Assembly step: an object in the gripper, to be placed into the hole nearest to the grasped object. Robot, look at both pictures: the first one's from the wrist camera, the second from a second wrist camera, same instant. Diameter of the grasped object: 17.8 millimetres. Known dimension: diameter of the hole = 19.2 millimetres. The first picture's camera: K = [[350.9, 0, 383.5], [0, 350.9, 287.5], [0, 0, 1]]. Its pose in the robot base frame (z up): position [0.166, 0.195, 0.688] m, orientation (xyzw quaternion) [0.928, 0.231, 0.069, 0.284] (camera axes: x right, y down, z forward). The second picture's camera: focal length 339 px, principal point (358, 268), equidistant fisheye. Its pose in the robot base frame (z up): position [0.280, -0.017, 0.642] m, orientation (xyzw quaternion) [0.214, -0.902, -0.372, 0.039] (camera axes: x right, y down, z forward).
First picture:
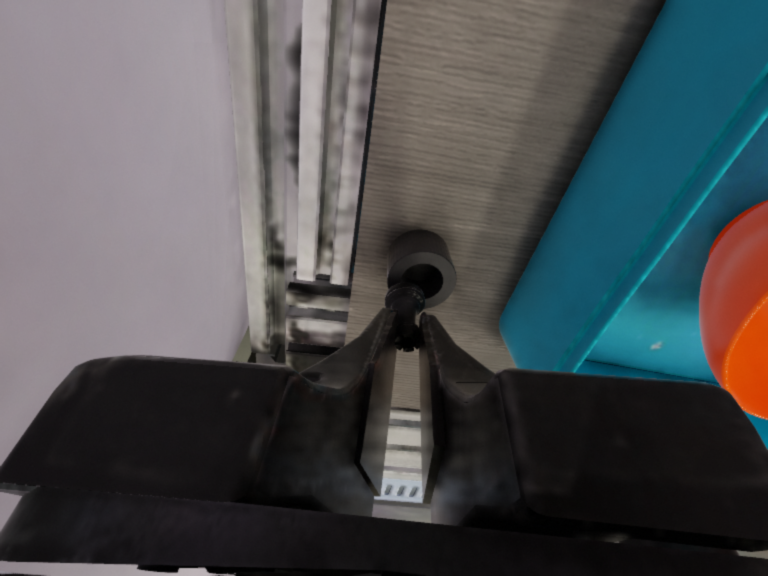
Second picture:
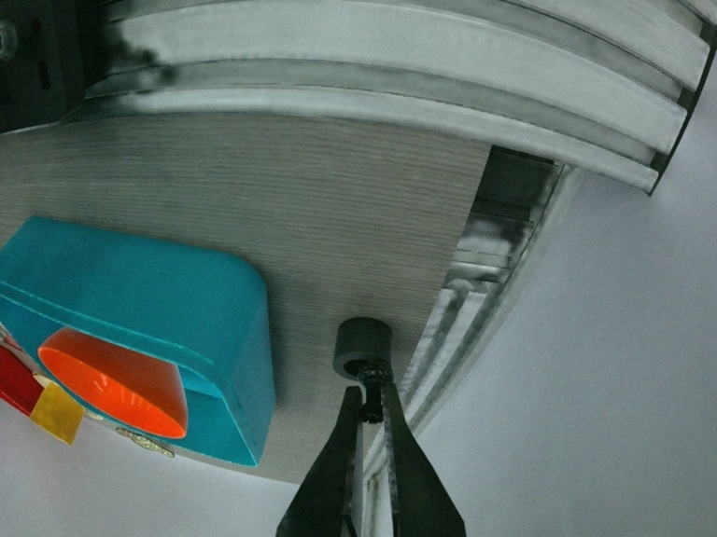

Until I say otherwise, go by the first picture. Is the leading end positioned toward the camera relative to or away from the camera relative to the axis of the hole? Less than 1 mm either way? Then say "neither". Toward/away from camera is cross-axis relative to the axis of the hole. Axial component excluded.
away

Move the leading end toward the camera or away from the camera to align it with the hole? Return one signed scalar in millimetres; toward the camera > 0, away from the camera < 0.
+4.0

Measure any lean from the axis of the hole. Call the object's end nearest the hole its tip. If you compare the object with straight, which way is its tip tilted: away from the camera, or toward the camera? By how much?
Toward the camera, 6 degrees

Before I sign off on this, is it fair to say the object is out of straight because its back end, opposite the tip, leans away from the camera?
Yes

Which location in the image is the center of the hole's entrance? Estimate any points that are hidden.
(421, 282)

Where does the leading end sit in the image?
(404, 296)

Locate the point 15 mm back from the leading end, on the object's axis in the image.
(406, 320)

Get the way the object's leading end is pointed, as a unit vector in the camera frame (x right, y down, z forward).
[-0.01, -0.64, 0.76]

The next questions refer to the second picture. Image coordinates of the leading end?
(376, 371)

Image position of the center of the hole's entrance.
(361, 368)

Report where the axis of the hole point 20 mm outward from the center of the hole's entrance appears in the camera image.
(358, 403)

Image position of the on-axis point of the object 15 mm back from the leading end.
(374, 396)

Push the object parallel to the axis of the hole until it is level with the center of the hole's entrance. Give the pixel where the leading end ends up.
(376, 364)

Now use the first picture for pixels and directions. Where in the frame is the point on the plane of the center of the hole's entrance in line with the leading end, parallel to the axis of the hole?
(404, 291)

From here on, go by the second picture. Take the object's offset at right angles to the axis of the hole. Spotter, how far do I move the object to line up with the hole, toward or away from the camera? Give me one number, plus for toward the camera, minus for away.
-5.7 mm

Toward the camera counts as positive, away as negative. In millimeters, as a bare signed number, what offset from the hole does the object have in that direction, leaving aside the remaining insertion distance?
5.7

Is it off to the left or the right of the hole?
right

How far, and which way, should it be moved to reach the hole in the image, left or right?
7.4 mm left

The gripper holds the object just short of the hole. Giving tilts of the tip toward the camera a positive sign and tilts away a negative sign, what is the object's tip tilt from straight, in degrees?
-6°

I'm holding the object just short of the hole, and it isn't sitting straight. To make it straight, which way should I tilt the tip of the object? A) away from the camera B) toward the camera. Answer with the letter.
B
